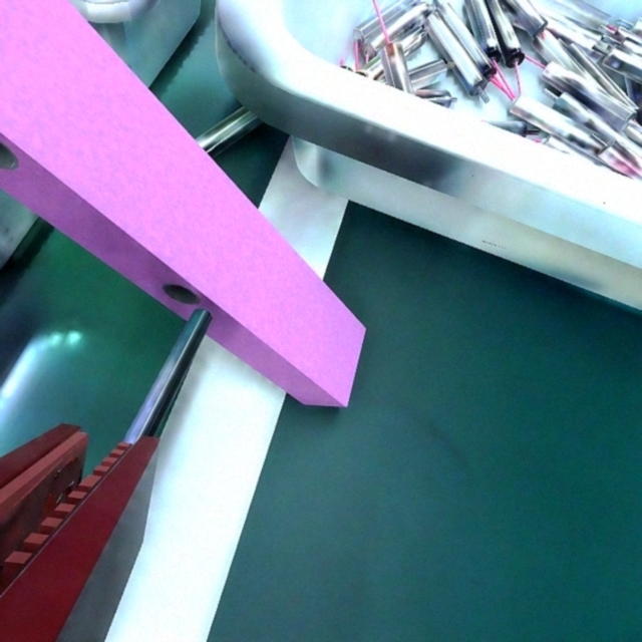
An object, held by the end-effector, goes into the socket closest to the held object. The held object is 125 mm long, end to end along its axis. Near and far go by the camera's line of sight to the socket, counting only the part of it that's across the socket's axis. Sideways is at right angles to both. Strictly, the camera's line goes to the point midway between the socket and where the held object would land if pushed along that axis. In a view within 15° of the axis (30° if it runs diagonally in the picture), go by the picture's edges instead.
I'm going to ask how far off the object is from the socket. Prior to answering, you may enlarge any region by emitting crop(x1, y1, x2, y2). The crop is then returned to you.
crop(90, 240, 270, 420)
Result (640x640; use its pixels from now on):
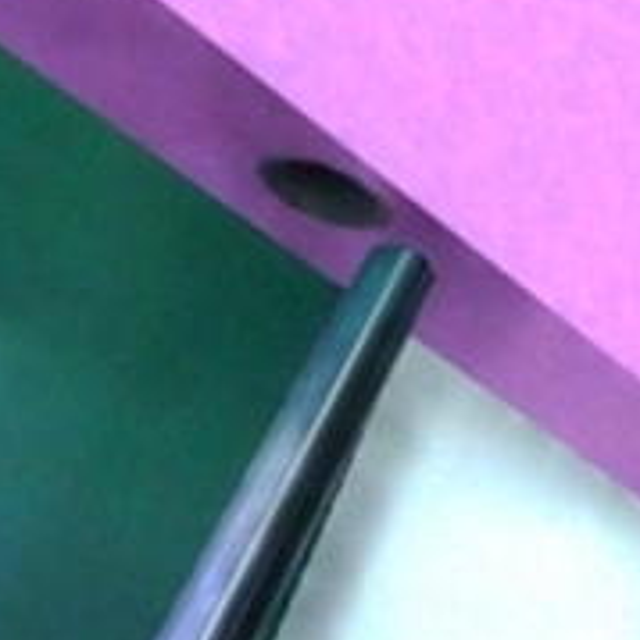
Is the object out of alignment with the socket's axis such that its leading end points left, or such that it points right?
right
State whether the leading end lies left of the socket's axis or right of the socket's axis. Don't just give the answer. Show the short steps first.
Leading end at [407, 258], socket at [325, 194]
Gap along the axis ≈ 3.2 mm
Pushed straight in, it lands at [421, 223]
Its miss has a component of 100.5 px right
Scale that way ≈ 13.49 px/mm
Offset = 100.5 / 13.49 = 7.4 mm
=> right
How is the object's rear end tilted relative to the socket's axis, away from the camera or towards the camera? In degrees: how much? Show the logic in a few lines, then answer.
If it were straight, the object would be seen about 67° from end-on
It's seen about 55° from end-on
Its rear end leans 67 - 55 = 12° towards the camera, so its leading end points away from the camera
=> towards, 12°
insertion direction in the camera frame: [0.25, -0.86, 0.44]
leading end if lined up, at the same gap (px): [309, 228]
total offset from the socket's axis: 7.7 mm
